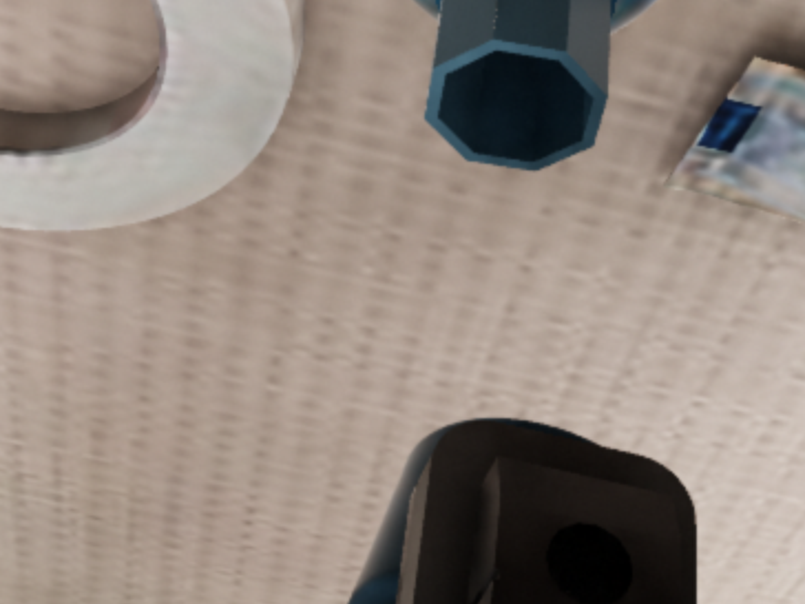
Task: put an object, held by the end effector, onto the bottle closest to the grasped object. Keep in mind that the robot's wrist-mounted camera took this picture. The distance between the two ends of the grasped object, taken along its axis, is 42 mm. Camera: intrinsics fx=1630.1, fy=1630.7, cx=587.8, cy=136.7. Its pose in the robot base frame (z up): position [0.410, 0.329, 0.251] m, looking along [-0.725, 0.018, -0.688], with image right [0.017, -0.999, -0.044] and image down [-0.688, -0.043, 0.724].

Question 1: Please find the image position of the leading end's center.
(534, 497)
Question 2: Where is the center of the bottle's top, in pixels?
(513, 108)
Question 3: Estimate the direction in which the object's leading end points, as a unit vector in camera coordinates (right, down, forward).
[0.24, -0.65, 0.73]
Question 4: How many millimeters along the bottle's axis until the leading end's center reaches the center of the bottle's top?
37.2 mm
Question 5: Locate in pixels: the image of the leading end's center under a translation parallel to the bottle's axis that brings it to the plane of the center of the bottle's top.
(557, 192)
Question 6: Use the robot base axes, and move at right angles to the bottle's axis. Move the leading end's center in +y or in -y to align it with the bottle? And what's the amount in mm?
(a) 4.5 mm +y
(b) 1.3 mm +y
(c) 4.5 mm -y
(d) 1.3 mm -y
a
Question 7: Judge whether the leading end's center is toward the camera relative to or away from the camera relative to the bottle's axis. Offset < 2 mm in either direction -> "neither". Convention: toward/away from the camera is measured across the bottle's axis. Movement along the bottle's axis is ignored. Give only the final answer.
away
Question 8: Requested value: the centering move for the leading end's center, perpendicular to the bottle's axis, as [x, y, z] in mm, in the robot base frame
[12.5, 4.5, 0.0]
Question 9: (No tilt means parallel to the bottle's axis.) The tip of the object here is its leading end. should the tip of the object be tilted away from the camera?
no
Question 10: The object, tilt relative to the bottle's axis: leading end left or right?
right
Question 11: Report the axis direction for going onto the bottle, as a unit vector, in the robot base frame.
[0.00, 0.00, -1.00]
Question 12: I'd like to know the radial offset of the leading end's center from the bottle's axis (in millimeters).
13.3 mm
